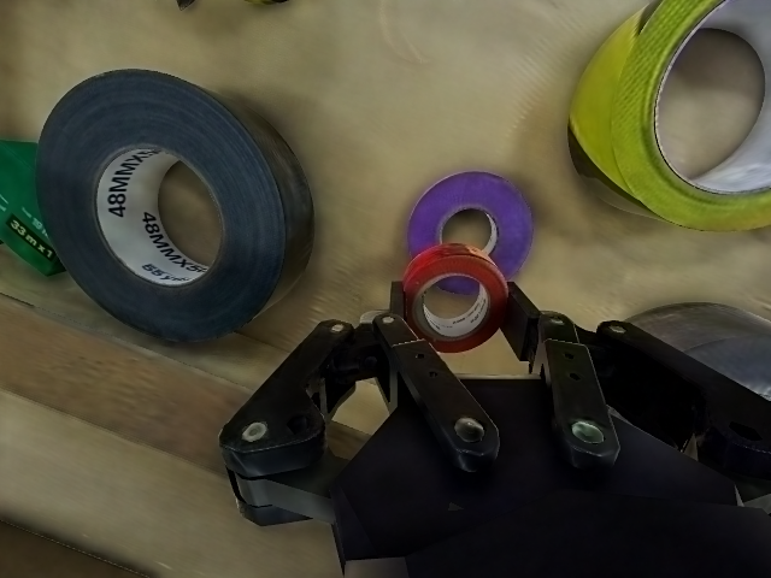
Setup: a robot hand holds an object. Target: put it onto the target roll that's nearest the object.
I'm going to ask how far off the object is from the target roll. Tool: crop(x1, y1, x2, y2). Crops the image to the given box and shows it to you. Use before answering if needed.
crop(310, 110, 610, 410)
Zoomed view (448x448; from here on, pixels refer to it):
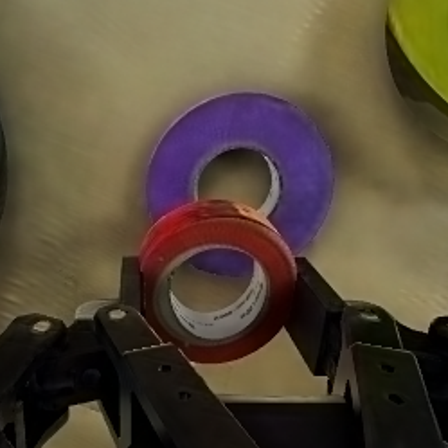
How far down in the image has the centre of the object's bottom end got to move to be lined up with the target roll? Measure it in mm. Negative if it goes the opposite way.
-22
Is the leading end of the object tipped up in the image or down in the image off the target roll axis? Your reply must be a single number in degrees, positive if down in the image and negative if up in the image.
-7
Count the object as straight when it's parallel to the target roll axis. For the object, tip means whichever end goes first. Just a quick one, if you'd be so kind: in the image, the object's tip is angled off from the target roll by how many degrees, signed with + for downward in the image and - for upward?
-7°
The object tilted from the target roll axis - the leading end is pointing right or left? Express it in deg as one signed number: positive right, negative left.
-6
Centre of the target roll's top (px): (238, 190)
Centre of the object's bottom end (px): (208, 272)
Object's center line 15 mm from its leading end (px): (216, 293)
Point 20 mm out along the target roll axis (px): (244, 200)
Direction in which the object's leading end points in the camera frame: [0.02, -0.43, 0.90]
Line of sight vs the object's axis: 28°
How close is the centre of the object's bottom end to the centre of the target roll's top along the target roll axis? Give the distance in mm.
Hard to tell from nearly end-on: about 34 to 56 mm. A look from the side would help.
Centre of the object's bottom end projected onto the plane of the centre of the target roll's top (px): (204, 241)
